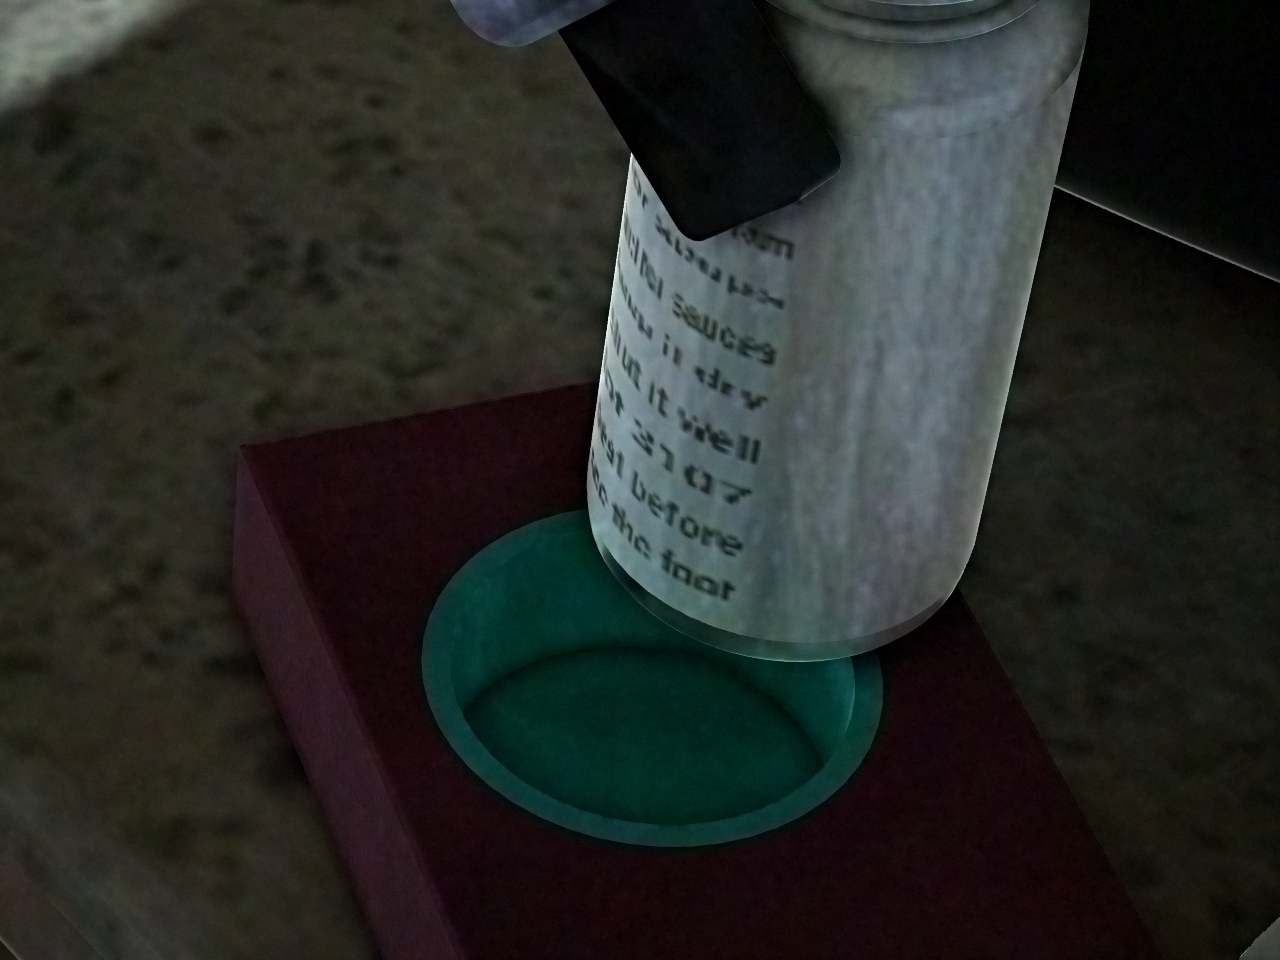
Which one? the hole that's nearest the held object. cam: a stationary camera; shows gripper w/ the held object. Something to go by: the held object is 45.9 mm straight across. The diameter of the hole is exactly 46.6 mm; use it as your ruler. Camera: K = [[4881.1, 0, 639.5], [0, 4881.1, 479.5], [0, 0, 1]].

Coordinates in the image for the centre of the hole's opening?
[653, 670]

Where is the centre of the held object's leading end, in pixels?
[776, 532]

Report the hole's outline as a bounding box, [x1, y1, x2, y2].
[451, 524, 854, 824]

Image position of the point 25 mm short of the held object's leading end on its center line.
[803, 381]

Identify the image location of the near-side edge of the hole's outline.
[627, 821]

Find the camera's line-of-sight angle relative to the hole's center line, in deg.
43 deg

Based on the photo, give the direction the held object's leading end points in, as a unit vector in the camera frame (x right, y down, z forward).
[-0.10, 0.70, 0.71]

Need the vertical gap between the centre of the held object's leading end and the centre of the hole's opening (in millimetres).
2.1 mm

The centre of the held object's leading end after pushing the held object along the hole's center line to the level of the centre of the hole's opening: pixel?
[774, 545]

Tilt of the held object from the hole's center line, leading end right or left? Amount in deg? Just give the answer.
left, 1 deg

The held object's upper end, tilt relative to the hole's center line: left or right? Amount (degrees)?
right, 1 deg

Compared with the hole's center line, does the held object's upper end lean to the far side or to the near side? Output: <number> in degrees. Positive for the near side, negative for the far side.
1

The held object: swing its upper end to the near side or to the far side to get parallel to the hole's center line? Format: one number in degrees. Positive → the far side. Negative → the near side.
1

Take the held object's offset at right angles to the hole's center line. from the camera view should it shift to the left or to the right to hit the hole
to the left

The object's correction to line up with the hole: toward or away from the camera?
Toward

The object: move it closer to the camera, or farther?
Closer

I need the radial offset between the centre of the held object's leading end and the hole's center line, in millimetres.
25.8 mm
